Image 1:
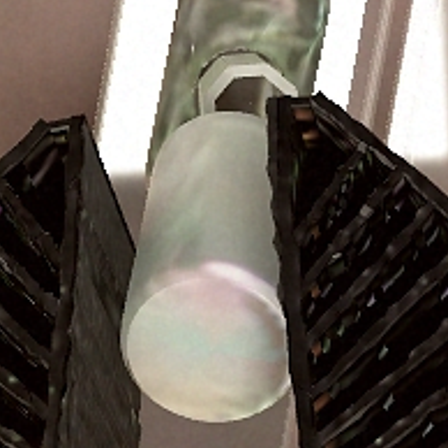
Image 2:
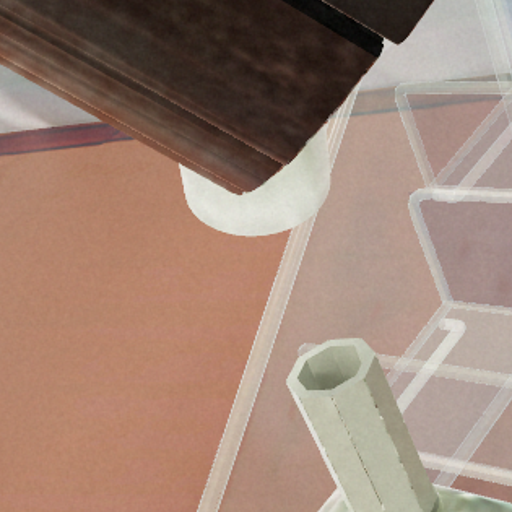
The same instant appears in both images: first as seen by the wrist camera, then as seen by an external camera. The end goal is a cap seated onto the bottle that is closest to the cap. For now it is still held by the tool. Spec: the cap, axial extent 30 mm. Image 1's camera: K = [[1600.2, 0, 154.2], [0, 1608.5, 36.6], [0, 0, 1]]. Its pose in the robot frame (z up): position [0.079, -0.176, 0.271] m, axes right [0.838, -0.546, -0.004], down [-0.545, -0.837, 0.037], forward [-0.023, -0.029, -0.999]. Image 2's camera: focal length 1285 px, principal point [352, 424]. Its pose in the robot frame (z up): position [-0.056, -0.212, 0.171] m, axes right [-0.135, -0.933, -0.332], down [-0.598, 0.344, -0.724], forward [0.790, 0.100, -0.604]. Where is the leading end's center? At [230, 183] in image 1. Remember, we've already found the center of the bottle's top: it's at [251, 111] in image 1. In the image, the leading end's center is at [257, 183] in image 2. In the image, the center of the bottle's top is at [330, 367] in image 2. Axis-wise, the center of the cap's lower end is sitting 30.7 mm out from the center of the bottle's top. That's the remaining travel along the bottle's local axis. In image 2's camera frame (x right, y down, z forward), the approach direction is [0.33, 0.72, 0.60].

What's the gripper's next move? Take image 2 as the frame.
Tilt the cap's back end 12° left and 18° to the far side, pivoting on its leading end. Move the cap 1.2 mm left and 6.0 mm to the far side. Then push it straight on.
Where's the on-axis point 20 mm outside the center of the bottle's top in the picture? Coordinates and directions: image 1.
[261, 127]
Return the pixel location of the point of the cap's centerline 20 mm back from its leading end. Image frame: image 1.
[218, 288]
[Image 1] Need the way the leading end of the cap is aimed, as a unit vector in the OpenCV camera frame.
[0.10, -0.39, 0.91]
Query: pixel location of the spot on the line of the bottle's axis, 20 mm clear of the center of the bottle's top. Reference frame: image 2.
[273, 242]
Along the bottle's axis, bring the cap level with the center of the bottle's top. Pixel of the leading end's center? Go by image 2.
[349, 388]
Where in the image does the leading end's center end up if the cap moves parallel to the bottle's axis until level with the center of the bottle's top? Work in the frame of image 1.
[219, 150]
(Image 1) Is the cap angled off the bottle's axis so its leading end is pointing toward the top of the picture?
Yes
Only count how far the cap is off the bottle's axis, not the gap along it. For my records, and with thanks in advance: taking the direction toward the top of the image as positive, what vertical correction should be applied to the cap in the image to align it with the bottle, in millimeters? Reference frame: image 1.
+4.7 mm
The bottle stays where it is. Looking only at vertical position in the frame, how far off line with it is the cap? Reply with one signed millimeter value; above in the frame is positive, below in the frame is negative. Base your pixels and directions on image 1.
-4.7 mm
